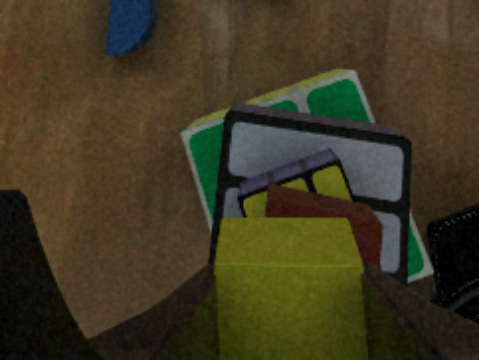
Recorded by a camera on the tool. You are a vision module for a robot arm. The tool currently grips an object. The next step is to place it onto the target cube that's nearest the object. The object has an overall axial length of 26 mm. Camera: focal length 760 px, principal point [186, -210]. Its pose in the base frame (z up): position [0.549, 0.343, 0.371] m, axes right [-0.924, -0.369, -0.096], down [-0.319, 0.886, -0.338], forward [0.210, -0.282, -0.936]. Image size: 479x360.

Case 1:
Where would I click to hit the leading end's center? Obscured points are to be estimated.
[287, 287]
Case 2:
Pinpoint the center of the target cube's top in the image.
[318, 275]
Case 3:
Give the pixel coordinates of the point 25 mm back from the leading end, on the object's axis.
[292, 349]
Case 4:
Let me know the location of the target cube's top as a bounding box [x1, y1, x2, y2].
[251, 198, 384, 359]
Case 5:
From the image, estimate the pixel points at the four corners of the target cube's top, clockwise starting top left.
[268, 198], [384, 223], [372, 359], [251, 329]
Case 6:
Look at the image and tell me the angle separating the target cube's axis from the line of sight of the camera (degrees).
13.0°
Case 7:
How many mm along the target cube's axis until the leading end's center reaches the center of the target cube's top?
Can't tell exactly from nearly end-on: roughly 12 to 33 mm. A side view would settle it.
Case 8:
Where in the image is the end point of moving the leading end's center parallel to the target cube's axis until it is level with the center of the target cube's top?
[285, 265]
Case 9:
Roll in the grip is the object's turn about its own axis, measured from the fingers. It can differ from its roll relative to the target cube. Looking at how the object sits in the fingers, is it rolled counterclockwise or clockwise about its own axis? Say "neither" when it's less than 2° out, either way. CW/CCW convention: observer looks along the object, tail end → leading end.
neither
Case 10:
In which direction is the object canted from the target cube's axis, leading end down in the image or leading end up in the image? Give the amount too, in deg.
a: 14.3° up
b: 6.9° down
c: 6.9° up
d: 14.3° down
c
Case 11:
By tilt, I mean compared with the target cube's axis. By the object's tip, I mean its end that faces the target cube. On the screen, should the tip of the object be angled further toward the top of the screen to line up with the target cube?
No
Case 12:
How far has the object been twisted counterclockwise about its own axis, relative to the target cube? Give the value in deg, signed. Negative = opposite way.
11.2
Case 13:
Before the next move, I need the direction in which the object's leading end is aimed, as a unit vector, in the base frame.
[0.04, -0.11, -0.99]
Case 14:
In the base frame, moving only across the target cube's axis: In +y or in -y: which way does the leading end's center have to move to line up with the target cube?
-y
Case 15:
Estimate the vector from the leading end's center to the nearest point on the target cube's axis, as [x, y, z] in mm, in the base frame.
[-7.4, -1.0, 0.0]
